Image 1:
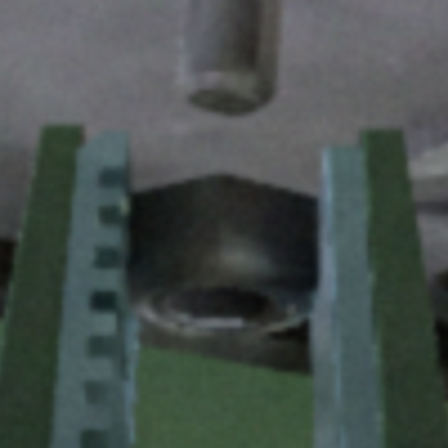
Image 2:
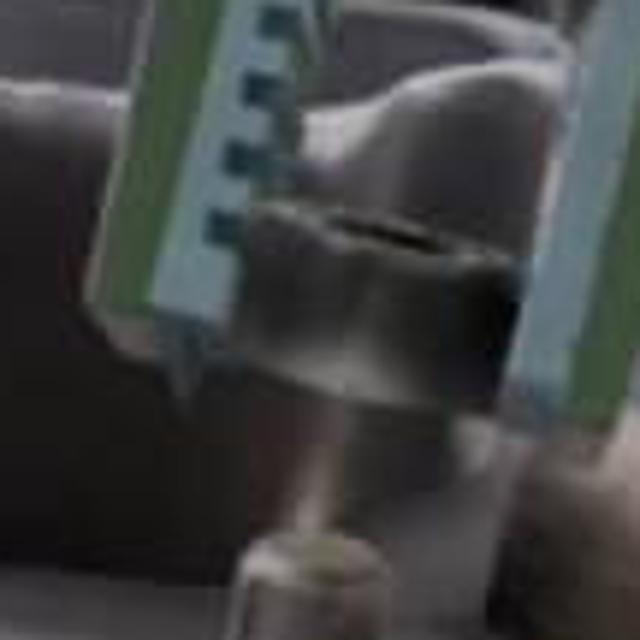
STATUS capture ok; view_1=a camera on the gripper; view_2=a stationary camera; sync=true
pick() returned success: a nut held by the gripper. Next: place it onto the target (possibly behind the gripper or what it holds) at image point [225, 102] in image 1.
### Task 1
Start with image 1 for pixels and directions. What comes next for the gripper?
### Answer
Swing the nut's back end 4 degrees left and 8 degrees farther from the camera, pivoting on its leading end. Shift the nut 0.5 mm left and 0.5 mm farther from the camera. Then slide it straight on.
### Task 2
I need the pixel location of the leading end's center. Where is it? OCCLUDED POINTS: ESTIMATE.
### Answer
(221, 218)
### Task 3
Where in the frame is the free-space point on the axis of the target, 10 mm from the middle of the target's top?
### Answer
(216, 207)
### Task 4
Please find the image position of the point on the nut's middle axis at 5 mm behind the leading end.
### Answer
(220, 271)
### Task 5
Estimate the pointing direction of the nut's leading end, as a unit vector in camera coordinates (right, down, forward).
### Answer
[-0.01, -0.94, 0.33]
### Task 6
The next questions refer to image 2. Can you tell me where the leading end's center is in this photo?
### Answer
(359, 373)
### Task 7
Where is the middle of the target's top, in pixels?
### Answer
(321, 551)
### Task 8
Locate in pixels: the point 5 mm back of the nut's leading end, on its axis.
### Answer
(379, 291)
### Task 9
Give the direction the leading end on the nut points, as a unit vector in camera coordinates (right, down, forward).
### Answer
[-0.24, 0.96, 0.14]
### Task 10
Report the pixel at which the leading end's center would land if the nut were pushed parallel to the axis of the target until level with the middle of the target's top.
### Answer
(331, 550)
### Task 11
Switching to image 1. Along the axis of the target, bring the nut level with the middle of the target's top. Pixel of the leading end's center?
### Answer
(230, 101)
